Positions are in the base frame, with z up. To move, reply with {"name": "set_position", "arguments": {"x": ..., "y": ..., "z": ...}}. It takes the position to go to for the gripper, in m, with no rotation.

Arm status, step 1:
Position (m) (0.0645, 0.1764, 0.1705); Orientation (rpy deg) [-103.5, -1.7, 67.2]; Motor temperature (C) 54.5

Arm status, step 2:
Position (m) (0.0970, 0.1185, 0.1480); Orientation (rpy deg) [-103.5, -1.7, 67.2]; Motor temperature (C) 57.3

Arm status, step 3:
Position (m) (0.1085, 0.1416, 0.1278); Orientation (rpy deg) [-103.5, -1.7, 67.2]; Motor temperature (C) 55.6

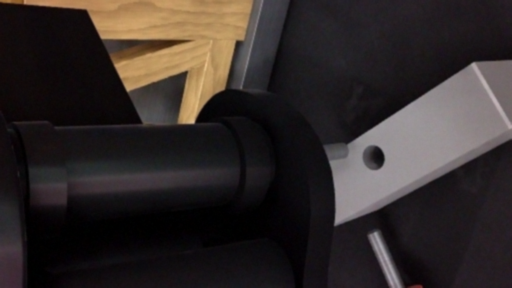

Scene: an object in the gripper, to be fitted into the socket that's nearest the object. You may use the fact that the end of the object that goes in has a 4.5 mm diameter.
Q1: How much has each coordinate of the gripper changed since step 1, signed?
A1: (0.0440, -0.0348, -0.0427)
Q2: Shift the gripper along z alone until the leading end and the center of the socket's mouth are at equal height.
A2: {"name": "set_position", "arguments": {"x": 0.1085, "y": 0.1416, "z": 0.1258}}
